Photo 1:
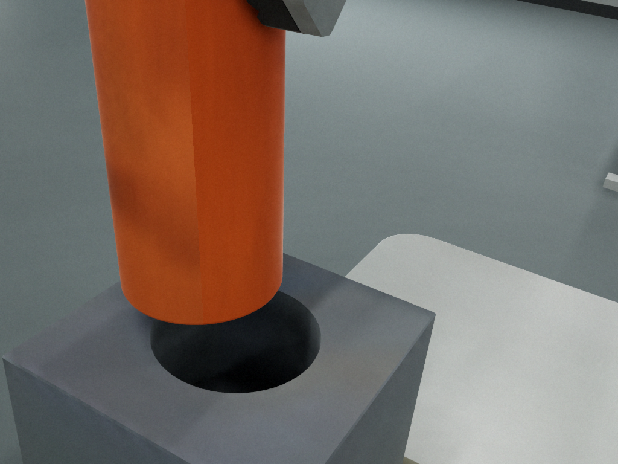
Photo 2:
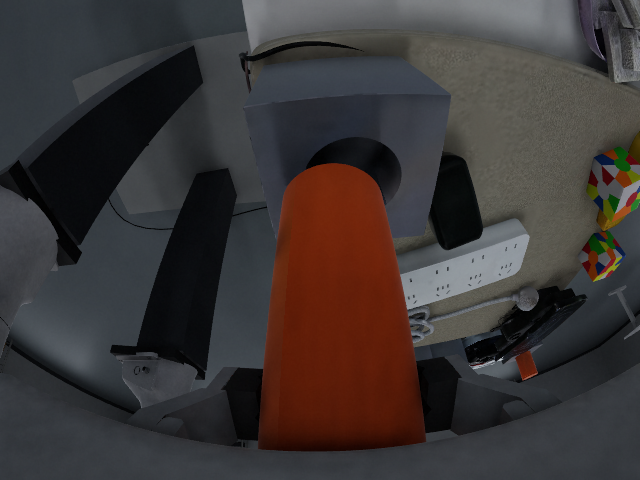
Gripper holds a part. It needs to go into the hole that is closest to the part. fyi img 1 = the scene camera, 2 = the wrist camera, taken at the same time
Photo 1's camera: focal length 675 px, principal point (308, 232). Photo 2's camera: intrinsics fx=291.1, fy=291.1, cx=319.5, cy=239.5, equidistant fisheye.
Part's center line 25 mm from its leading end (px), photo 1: (198, 199)
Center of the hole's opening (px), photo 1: (236, 332)
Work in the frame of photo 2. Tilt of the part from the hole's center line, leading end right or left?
Right
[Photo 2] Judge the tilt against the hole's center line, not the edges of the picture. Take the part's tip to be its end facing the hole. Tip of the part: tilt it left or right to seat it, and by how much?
Left by 3.8°
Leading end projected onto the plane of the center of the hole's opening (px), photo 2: (329, 185)
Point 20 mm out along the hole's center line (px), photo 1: (239, 276)
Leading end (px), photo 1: (203, 277)
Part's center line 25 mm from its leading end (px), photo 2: (334, 246)
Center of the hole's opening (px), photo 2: (353, 181)
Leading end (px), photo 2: (332, 204)
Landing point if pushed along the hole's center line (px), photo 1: (202, 319)
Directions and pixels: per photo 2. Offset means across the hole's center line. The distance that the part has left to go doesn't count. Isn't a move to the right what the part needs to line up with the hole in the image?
Yes
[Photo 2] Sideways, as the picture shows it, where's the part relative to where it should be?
Too far left
